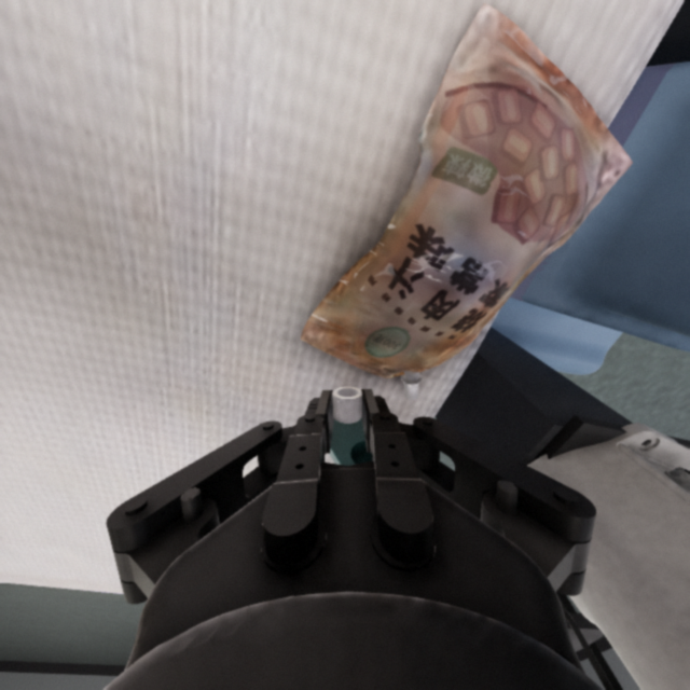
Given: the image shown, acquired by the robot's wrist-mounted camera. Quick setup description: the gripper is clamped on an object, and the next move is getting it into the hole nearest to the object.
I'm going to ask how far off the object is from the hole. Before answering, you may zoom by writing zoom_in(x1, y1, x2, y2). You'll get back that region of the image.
zoom_in(260, 370, 390, 500)
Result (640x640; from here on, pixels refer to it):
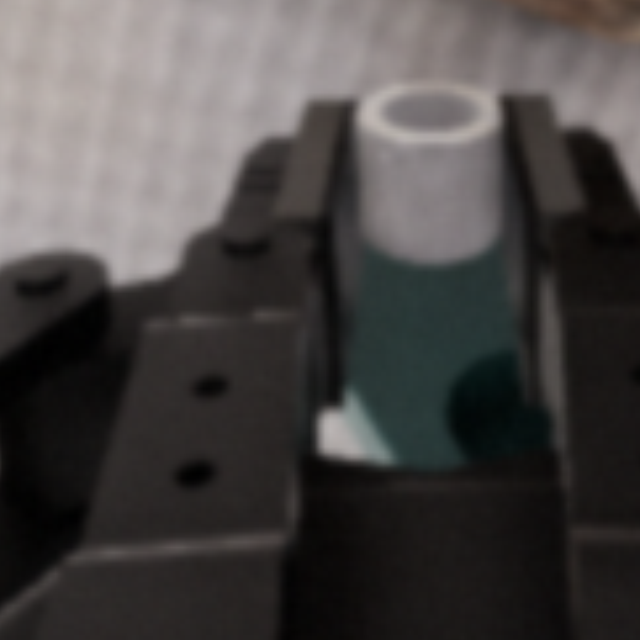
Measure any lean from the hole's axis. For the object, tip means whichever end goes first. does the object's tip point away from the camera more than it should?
no
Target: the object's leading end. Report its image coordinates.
(430, 228)
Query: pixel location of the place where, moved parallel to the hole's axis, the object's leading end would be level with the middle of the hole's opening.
(457, 388)
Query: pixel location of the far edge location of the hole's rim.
(506, 350)
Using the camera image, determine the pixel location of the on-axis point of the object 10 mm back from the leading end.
(430, 157)
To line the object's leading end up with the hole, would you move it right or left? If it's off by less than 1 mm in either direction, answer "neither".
right
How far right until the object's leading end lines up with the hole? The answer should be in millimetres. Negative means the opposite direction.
7.9
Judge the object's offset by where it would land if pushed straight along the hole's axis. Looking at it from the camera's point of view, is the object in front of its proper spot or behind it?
behind
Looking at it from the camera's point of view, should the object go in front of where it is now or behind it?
front
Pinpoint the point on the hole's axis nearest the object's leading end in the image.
(494, 245)
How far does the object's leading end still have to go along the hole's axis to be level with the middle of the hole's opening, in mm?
30.8 mm
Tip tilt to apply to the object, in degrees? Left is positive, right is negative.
-8°
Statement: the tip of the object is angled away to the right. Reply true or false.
false
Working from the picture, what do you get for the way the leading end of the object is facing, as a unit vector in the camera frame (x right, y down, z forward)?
[0.00, 0.98, 0.21]
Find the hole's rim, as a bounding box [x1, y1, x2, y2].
[446, 350, 587, 473]
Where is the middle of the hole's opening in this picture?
(516, 408)
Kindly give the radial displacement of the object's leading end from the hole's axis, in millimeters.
9.2
